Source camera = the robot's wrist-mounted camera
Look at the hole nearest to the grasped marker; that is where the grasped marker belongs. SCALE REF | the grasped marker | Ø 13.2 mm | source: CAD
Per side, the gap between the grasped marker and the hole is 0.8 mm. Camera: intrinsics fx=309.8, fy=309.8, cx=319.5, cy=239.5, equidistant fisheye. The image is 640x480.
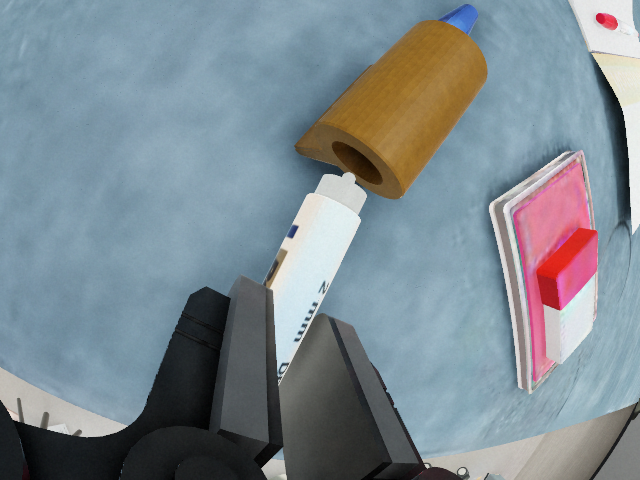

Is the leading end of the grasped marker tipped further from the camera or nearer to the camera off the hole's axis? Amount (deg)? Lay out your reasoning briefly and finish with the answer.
If it were straight, the grasped marker would be seen about 74° from end-on
It's seen about 71° from end-on
Its tail end leans 74 - 71 = 3° nearer to the camera, so its leading end points further from the camera
So: further, 3°
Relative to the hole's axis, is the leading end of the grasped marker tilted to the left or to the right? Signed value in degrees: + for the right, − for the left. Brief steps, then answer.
Leading end at [351, 173]
30 mm back along its center line: [291, 293]
If it were straight, that would be at [266, 277]
The difference has a component of 29.1 px to the right
At about 4.59 px/mm, that's 29.1 / 4.59 = 6.3 mm
Its tail end leans asin(6.3 / 30) = 12° that way, so its leading end points to the left
So: -12
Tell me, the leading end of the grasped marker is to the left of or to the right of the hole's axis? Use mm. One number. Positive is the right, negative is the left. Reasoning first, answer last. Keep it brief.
Leading end at [351, 173], hole at [356, 163]
Gap along the axis ≈ 2.6 mm
Pushed straight in, it lands at [358, 165]
Its miss has a component of 2.2 px to the right
Scale that way ≈ 4.38 px/mm
Offset = 2.2 / 4.38 = 0.5 mm
So: 0.5
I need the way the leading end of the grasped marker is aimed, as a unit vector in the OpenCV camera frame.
[0.44, -0.89, 0.10]
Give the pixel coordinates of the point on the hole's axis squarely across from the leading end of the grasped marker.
[349, 171]
